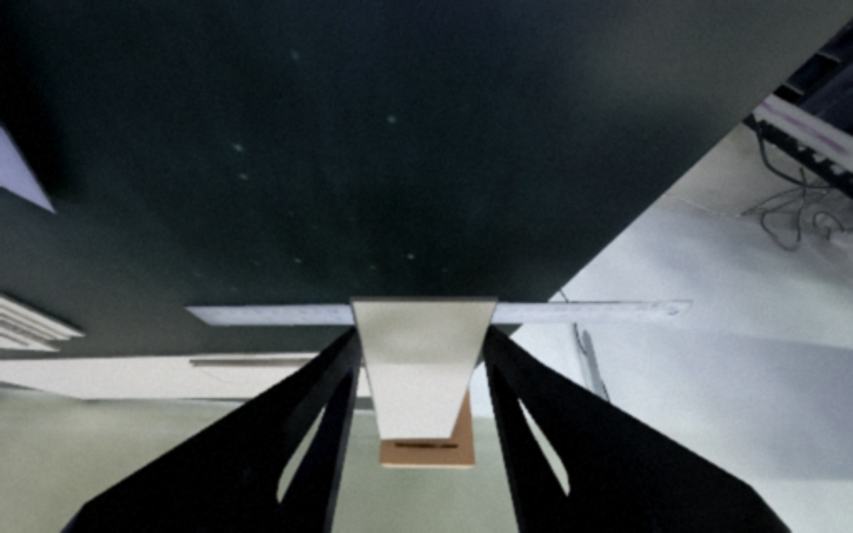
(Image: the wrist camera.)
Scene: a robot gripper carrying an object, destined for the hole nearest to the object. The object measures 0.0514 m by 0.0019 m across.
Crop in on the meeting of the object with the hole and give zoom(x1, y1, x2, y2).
zoom(310, 290, 520, 500)
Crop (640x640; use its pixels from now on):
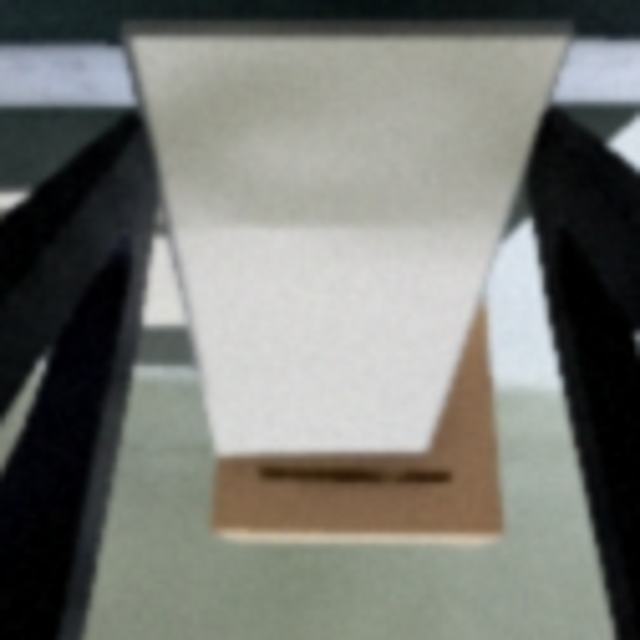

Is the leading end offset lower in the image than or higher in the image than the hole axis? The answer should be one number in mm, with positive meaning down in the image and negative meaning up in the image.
-2.5

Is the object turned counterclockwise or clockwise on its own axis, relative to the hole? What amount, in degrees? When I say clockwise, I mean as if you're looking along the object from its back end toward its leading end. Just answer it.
counterclockwise, 2.0 deg

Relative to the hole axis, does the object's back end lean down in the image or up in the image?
up

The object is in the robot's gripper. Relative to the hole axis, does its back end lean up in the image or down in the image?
up
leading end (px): (322, 449)
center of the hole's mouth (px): (354, 474)
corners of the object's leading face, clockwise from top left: (217, 446), (426, 443), (427, 452), (217, 455)
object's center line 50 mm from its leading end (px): (327, 377)
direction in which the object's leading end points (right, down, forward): [-0.05, 0.72, 0.69]
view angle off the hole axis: 5.0 deg
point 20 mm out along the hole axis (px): (354, 466)
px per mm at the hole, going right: 3.7

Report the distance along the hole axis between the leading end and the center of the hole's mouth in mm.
Hard to tell when looking along the axis: probably 14 to 43 mm. A side view would help.
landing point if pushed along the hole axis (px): (327, 464)
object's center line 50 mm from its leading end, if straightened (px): (312, 417)
